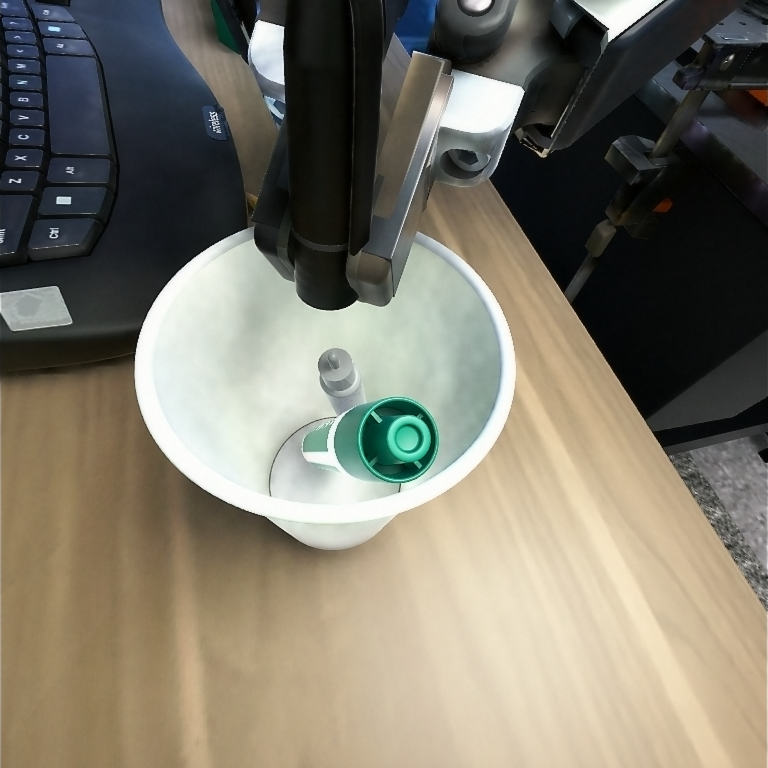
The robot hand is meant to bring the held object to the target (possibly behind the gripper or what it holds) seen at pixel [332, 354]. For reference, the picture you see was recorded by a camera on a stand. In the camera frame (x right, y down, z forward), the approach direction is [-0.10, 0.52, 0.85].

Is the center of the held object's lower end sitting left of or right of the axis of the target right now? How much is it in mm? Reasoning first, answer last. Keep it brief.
Bottom at (328, 286), target at (332, 354)
Gap along the axis ≈ 26.4 mm
Pushed straight on, it lands at (329, 365)
Its miss has a component of 3.0 px left
Scale that way ≈ 4.2 px/mm
Offset = 3.0 / 4.2 = 0.7 mm
So: Left, 0.7 mm
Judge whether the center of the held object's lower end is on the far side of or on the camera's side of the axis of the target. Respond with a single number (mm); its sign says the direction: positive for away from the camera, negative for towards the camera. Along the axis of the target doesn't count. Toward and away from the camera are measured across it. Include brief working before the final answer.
Bottom at (328, 286), target at (332, 354)
Gap along the axis ≈ 26.4 mm
Pushed straight on, it lands at (329, 365)
Its miss has a component of 10.5 px towards the camera
Scale that way ≈ 3.45 px/mm
Offset = 10.5 / 3.45 = 3.0 mm
So: -3.0
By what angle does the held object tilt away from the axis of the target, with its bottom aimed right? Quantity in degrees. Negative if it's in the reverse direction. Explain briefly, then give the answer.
Bottom at (328, 286)
30 mm back along its center line: (330, 117)
If it were straight, that would be at (326, 123)
The difference has a component of 3.3 px right
At about 7.74 px/mm, that's 3.3 / 7.74 = 0.4 mm
Its back end leans asin(0.4 / 30) = 1° that way, so its bottom points left
So: -1
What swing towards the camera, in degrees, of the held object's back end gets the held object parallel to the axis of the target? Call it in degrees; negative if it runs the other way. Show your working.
If it were straight, the held object would be seen about 43° from end-on
It's seen about 46° from end-on
Its back end leans 46 - 43 = 3° away from the camera, so its bottom points towards the camera
So: 3
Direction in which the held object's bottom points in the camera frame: [-0.11, 0.56, 0.82]
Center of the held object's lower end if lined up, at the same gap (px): (332, 275)
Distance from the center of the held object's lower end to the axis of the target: 3.1 mm
